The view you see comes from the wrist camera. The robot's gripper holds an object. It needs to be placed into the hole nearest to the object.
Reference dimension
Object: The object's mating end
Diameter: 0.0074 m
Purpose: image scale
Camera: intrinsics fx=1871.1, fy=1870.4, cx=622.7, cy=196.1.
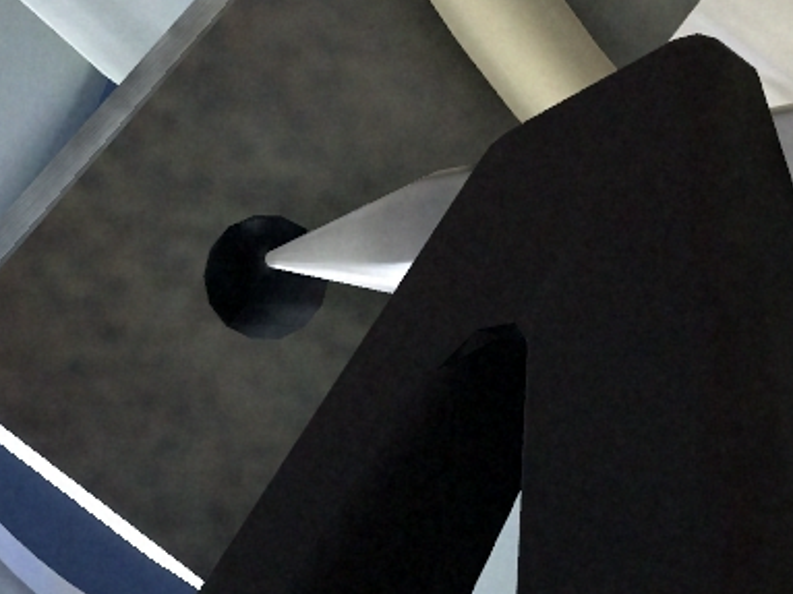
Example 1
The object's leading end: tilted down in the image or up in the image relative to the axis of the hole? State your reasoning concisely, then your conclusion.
Leading end at (272, 259)
10 mm back along its center line: (356, 248)
If it were straight, that would be at (316, 255)
The difference has a component of 7.4 px up in the image
At about 17.28 px/mm, that's 7.4 / 17.28 = 0.4 mm
Its tail end leans asin(0.4 / 10) = 2° that way, so its leading end points down in the image
So: down
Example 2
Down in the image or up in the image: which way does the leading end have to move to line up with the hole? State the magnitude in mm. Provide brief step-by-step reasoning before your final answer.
Leading end at (272, 259), hole at (266, 277)
Gap along the axis ≈ 13.3 mm
Pushed straight in, it lands at (224, 262)
Its miss has a component of 14.0 px up in the image
Scale that way ≈ 14.48 px/mm
Offset = 14.0 / 14.48 = 1.0 mm
So: down, 1.0 mm
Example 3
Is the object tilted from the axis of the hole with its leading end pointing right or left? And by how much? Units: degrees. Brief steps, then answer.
Leading end at (272, 259)
10 mm back along its center line: (356, 248)
If it were straight, that would be at (316, 255)
The difference has a component of 41.4 px right
At about 16.81 px/mm, that's 41.4 / 16.81 = 2.5 mm
Its tail end leans asin(2.5 / 10) = 14° that way, so its leading end points left
So: left, 14°
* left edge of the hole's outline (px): (203, 276)
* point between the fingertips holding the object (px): (708, 156)
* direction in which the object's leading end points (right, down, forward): [-0.63, 0.09, 0.77]
